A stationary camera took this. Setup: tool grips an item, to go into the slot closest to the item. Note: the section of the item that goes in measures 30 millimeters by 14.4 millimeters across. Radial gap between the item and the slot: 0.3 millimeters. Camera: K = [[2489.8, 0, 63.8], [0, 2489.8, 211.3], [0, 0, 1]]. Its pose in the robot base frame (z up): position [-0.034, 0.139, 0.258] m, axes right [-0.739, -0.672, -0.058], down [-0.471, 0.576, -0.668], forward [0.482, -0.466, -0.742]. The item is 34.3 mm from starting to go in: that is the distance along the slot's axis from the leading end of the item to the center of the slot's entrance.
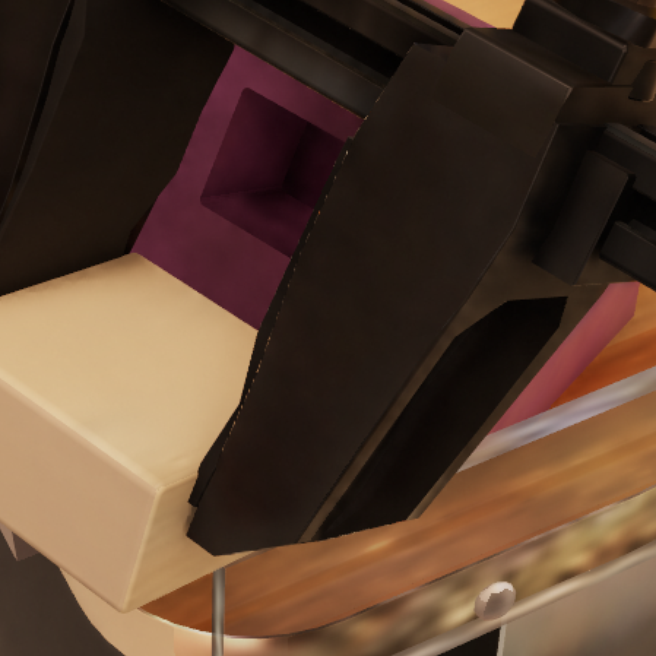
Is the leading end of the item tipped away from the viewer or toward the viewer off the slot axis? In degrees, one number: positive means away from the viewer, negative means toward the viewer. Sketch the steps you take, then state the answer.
If it were straight, the item would be seen about 33° from end-on
It's seen about 42° from end-on
Its rear end leans 42 - 33 = 9° away from the viewer, so its leading end points toward the viewer
Answer: -9

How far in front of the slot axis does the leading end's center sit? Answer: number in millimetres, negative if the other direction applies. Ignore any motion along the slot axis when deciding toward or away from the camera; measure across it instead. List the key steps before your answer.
Leading end at (230, 380), slot at (327, 206)
Gap along the axis ≈ 34.3 mm
Pushed straight in, it lands at (396, 335)
Its miss has a component of 38.1 px toward the viewer
Scale that way ≈ 7.92 px/mm
Offset = 38.1 / 7.92 = 4.8 mm
Answer: 4.8

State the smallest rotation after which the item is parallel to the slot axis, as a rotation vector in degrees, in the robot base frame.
[9, -2, 3]

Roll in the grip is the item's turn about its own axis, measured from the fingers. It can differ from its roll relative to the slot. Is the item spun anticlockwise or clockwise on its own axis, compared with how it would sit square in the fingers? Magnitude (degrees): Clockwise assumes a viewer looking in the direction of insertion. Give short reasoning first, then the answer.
Across its leading end, its midline runs from (120, 308) to (347, 458)
Square in the fingers, that would run from (121, 306) to (347, 460)
So it's rolled about 1° anticlockwise
Answer: 1° anticlockwise

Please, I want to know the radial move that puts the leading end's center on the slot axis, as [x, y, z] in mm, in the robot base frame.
[13.7, -5.0, 7.2]

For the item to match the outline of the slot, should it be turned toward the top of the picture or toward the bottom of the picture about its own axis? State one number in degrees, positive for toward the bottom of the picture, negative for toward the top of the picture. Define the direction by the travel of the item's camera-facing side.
1

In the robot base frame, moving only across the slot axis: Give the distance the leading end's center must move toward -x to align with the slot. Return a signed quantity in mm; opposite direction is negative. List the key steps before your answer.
Move toward the bottom of the picture ≈ -15.5 mm, along [-0.64, 0.44, -0.63]
Move away from the viewer ≈ 4.8 mm, along [0.77, 0.37, -0.53]
x: -15.5 × -0.64 + 4.8 × 0.77 = 13.6 mm
Answer: -13.6
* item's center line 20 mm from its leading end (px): (96, 432)
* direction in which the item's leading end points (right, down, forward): [0.67, -0.19, 0.72]
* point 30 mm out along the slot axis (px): (179, 232)
